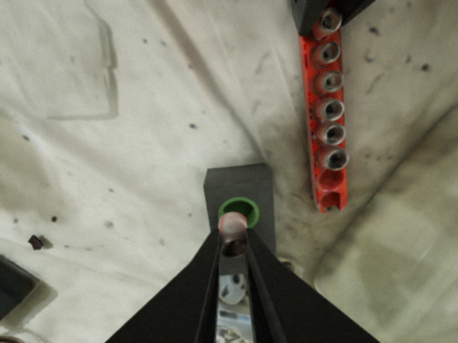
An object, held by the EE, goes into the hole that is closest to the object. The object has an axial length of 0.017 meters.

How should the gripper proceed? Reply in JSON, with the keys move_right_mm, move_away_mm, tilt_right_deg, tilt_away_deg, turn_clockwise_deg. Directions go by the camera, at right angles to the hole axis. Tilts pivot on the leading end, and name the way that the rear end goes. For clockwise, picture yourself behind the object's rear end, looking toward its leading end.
{"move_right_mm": 3.3, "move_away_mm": 2.3, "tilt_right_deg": 0, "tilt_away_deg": -13, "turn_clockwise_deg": 0}
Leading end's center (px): (232, 221)
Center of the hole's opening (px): (238, 214)
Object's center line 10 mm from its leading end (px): (233, 237)
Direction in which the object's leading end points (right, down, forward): [-0.01, -0.54, 0.84]
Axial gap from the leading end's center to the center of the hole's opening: 10.3 mm
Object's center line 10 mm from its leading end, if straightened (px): (233, 233)
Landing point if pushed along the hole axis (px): (232, 211)
